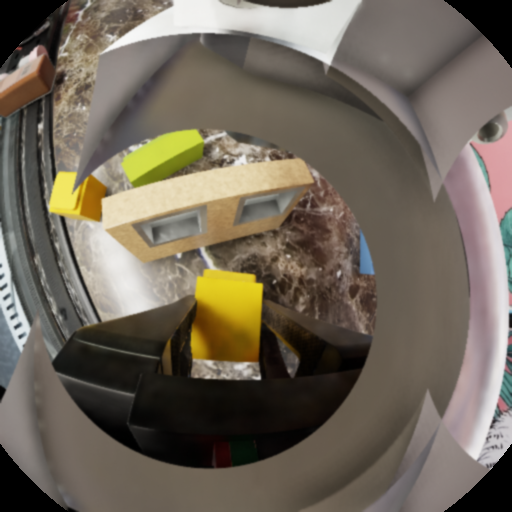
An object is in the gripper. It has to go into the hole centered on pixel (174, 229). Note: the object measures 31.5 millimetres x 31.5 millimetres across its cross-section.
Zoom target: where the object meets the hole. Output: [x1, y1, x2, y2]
[120, 120, 360, 360]
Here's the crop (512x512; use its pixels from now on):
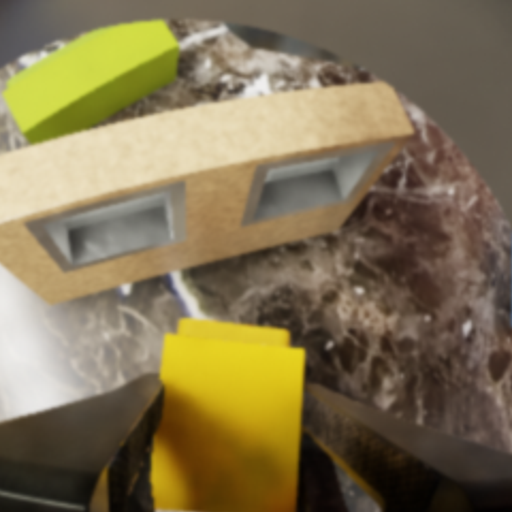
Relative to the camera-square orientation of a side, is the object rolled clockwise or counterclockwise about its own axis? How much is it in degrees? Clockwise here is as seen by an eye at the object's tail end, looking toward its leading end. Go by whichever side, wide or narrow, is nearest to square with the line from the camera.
5° clockwise
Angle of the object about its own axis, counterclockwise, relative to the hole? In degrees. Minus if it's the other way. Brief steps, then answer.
Across its leading end, its midline runs from (179, 328) to (281, 340)
Matched to the hole, that would run from (179, 329) to (281, 340)
So it's rolled about 2° clockwise
=> -2
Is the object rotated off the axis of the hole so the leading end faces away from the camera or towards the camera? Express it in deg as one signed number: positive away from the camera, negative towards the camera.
3
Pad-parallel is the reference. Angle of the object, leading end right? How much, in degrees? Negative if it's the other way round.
1
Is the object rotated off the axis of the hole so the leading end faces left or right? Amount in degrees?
22° right
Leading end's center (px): (230, 335)
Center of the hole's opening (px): (115, 232)
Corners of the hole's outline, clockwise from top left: (42, 224), (170, 191), (174, 239), (73, 266)
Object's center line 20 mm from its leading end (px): (224, 413)
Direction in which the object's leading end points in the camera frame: [0.06, -0.95, 0.32]
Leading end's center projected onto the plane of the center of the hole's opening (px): (194, 211)
